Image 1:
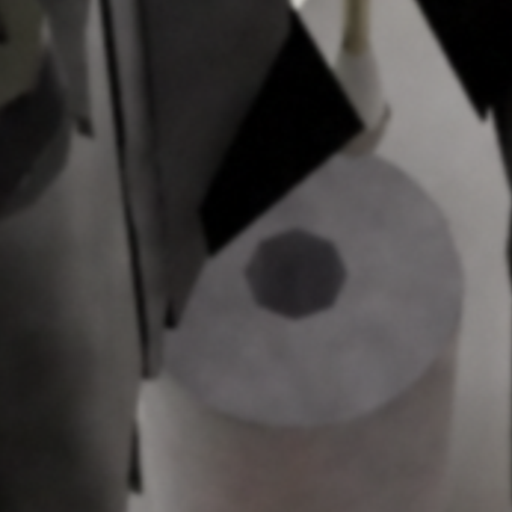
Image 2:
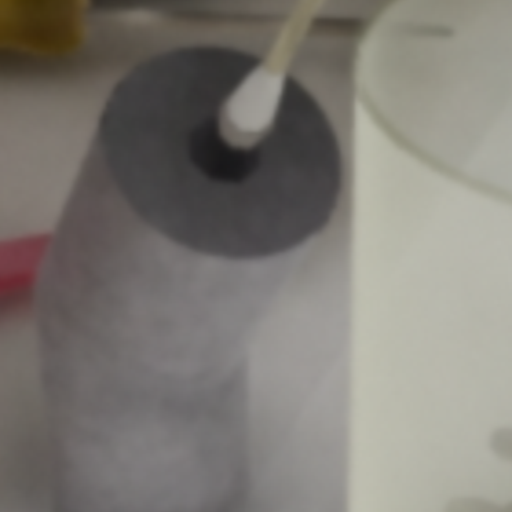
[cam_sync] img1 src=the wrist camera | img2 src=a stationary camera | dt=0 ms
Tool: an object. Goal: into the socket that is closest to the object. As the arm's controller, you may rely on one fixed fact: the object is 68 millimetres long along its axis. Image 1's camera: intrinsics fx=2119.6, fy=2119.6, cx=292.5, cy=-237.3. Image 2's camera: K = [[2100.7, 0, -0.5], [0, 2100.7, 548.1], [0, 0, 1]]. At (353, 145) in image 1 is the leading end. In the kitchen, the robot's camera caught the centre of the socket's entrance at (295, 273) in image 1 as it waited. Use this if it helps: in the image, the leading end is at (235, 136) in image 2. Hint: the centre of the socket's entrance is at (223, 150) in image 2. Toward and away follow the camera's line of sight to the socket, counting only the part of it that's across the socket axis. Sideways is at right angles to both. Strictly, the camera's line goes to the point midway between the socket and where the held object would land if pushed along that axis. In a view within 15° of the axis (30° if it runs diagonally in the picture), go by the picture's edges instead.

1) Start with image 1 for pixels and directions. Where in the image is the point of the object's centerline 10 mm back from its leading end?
(355, 69)
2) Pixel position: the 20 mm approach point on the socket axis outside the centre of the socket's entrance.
(293, 133)
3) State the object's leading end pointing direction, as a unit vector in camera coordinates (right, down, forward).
[0.01, 0.72, 0.70]
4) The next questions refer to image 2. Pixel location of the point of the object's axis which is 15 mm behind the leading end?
(280, 55)
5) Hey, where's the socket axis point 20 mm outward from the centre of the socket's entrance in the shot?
(278, 44)
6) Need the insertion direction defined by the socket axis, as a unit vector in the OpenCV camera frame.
[-0.19, 0.37, 0.91]
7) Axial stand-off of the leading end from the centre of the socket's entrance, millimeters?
11.8 mm
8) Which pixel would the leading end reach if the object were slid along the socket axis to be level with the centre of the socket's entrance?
(204, 195)
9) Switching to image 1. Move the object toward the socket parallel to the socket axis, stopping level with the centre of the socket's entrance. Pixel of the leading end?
(352, 226)
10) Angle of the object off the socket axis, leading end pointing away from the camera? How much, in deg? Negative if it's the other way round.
-1
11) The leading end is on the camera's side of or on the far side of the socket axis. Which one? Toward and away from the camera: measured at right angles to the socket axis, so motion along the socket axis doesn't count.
Far side
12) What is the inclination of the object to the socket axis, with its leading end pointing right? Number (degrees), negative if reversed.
0
